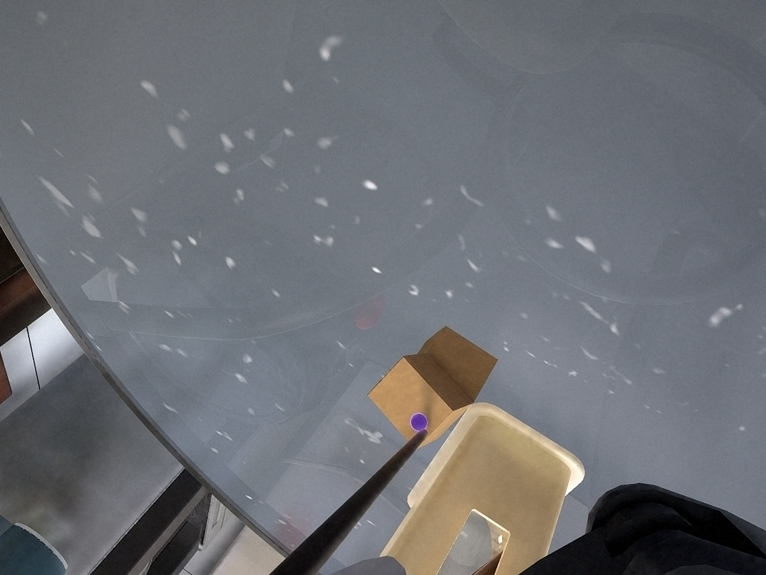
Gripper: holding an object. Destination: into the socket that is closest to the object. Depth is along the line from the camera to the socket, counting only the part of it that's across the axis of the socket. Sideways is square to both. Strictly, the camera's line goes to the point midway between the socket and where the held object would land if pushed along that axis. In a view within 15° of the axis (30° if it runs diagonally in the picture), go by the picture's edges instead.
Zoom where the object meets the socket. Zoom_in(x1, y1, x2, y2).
zoom_in(360, 360, 460, 460)
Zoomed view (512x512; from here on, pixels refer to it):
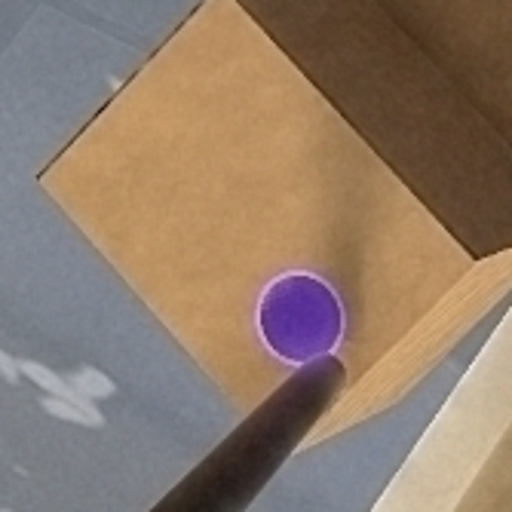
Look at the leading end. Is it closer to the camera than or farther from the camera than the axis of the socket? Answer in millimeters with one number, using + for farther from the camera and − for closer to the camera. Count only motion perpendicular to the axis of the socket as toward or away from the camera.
-1.3
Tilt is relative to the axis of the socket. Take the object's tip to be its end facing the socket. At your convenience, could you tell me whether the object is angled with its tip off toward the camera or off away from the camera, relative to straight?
Away
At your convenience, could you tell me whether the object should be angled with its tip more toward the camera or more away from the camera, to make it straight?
Toward
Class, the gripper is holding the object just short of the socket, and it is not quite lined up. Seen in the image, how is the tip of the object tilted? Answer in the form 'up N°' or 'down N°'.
up 7°
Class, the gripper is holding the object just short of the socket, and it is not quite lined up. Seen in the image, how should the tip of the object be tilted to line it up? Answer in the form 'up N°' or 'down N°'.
down 7°
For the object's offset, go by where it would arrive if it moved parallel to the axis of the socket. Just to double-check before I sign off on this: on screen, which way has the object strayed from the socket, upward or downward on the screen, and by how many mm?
Downward, 4.6 mm
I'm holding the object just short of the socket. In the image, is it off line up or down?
down
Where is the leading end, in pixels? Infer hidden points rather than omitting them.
[326, 372]
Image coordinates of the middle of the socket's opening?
[300, 318]
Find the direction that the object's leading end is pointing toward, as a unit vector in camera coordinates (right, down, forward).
[0.28, -0.03, 0.96]
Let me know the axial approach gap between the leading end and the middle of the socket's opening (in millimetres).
2.7
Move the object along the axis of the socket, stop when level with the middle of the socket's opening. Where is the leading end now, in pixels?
[337, 367]
